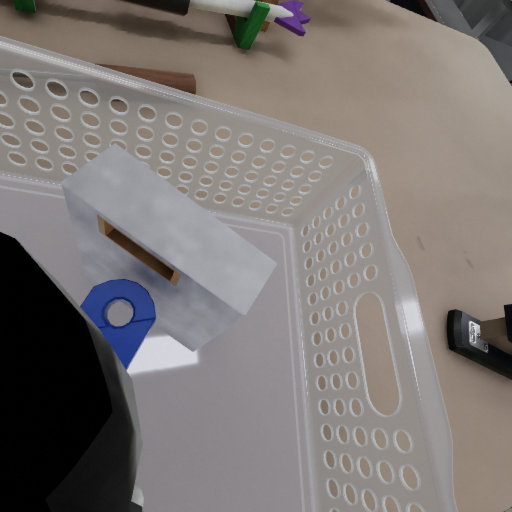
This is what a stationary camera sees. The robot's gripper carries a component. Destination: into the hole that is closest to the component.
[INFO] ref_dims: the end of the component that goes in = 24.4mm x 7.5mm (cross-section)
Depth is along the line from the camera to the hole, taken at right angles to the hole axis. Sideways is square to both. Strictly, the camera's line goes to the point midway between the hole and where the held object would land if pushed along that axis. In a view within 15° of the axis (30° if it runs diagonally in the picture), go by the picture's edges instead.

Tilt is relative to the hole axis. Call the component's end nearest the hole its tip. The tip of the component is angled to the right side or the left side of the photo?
It is angled to the left side.
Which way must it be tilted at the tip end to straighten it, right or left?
right
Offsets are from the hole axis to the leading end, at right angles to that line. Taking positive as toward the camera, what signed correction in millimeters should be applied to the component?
+16.5 mm
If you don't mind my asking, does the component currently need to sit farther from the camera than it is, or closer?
closer
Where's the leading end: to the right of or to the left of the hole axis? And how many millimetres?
right, 7.7 mm
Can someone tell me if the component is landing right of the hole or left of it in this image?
It's landing right of it.
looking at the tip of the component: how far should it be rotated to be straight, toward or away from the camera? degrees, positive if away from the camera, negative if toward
+11°
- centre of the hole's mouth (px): (138, 252)
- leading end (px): (139, 284)
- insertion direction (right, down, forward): [0.47, -0.70, 0.53]
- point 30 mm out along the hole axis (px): (66, 327)
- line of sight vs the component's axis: 85°
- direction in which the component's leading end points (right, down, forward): [0.46, -0.82, 0.34]
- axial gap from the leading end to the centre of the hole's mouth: 3.4 mm
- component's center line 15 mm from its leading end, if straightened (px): (110, 317)
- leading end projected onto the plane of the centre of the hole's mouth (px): (145, 278)
